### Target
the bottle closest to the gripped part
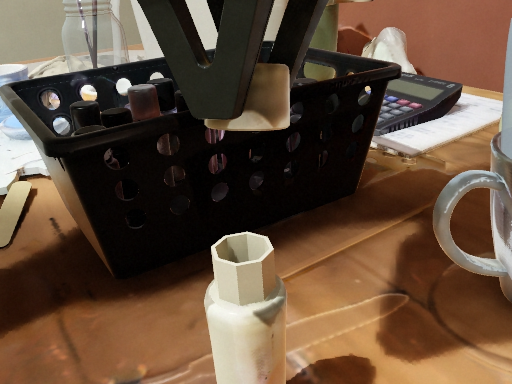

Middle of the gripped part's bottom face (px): [247, 127]
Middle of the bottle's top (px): [242, 247]
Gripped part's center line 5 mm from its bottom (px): [247, 112]
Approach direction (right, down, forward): [0.06, 0.90, 0.43]
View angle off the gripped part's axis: 86 deg
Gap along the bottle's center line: 44 mm
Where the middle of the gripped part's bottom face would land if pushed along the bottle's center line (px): [255, 244]
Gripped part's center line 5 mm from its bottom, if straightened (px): [246, 112]
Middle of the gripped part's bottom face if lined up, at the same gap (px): [232, 130]
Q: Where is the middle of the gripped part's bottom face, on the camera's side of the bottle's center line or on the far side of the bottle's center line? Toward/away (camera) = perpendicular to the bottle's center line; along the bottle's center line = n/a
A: Far side
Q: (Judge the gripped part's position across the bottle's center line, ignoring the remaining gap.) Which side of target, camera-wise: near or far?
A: Far.
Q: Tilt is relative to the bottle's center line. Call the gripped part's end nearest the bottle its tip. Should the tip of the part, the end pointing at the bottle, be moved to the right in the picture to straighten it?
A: Yes
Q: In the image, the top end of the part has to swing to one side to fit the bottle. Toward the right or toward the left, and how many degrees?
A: Toward the left, 4°
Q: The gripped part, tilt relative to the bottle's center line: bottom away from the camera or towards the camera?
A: Towards
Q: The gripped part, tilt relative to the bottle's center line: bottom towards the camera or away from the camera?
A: Towards
